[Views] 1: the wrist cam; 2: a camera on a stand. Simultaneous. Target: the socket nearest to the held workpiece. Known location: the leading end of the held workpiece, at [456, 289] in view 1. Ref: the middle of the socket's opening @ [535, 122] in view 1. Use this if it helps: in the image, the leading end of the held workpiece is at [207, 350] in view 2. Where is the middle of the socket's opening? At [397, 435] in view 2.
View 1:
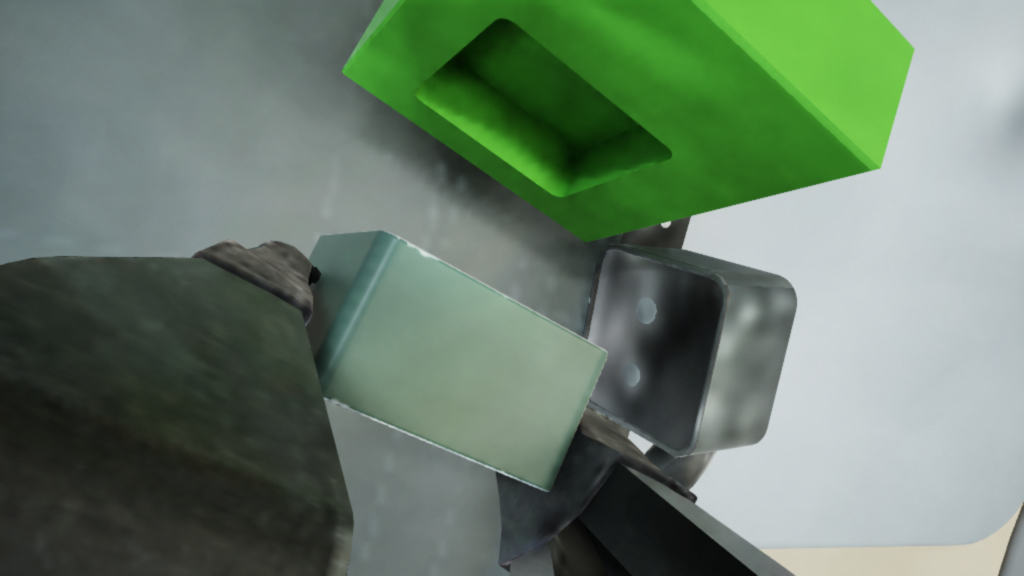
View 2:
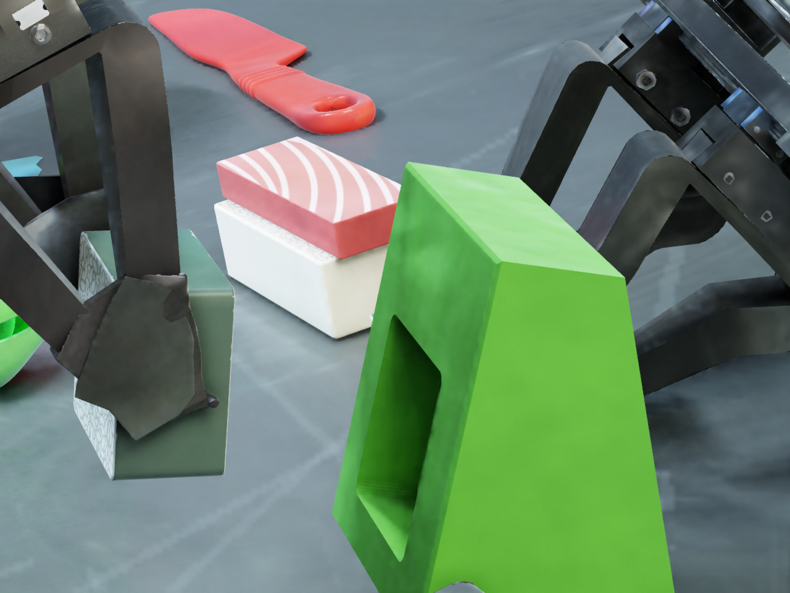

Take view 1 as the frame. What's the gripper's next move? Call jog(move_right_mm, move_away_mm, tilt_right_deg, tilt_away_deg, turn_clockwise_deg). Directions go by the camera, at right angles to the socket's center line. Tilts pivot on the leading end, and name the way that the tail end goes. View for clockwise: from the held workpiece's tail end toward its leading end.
jog(0.0, 11.8, 0, -9, -2)
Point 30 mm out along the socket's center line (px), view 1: [468, 262]
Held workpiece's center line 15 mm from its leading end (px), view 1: [413, 379]
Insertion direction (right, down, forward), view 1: [0.39, -0.87, 0.31]
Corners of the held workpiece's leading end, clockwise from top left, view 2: [189, 225], [237, 289], [226, 479], [179, 405]
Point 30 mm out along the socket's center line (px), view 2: [245, 417]
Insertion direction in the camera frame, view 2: [0.95, 0.12, 0.29]
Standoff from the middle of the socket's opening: 38.6 mm
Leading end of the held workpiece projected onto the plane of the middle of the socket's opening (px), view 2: [403, 373]
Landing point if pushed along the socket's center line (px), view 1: [551, 89]
